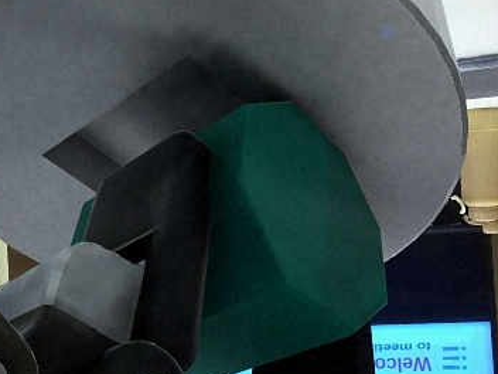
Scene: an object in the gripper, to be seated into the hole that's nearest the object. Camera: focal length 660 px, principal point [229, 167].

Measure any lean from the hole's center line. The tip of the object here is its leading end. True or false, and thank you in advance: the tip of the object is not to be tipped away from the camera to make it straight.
True
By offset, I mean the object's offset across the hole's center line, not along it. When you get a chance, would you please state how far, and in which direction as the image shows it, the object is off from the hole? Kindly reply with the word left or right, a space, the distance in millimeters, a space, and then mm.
right 10.8 mm
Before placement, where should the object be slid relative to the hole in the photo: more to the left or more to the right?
It should be slid more to the left.
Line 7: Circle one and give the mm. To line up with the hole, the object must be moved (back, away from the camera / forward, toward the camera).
Back, away from the camera, 2.7 mm
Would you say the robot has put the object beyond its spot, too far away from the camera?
No
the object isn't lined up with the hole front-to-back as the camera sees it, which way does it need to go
back, away from the camera
